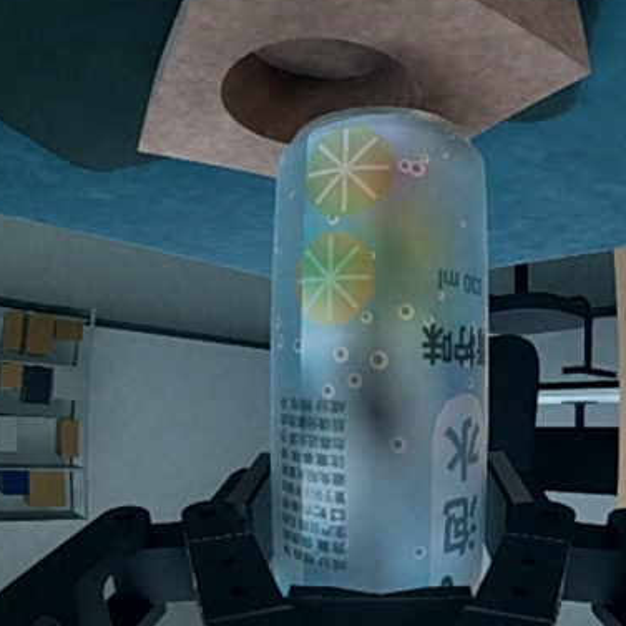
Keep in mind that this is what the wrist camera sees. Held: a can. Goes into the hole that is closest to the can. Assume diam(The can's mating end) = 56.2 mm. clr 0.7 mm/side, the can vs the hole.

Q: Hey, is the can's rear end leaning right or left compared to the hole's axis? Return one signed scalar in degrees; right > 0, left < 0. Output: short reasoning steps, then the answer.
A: Leading end at [381, 145]
50 mm back along its center line: [377, 326]
If it were straight, that would be at [375, 324]
The difference has a component of 3.5 px right
At about 3.95 px/mm, that's 3.5 / 3.95 = 0.9 mm
Its rear end leans asin(0.9 / 50) = 1° that way, so its leading end points left
Answer: 1

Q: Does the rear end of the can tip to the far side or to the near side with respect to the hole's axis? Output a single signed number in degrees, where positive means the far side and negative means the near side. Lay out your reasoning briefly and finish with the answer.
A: Leading end at [381, 145]
50 mm back along its center line: [377, 326]
If it were straight, that would be at [375, 324]
The difference has a component of 3.5 px to the far side
At about 0.75 px/mm, that's 3.5 / 0.75 = 4.7 mm
Its rear end leans asin(4.7 / 50) = 5° that way, so its leading end points to the near side
Answer: 5
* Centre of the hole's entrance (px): [319, 101]
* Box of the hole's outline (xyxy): [220, 37, 420, 148]
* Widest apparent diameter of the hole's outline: 200 px
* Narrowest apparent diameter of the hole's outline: 110 px
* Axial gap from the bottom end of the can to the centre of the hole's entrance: 14.5 mm
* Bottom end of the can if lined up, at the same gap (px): [315, 143]
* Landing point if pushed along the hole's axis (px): [383, 102]
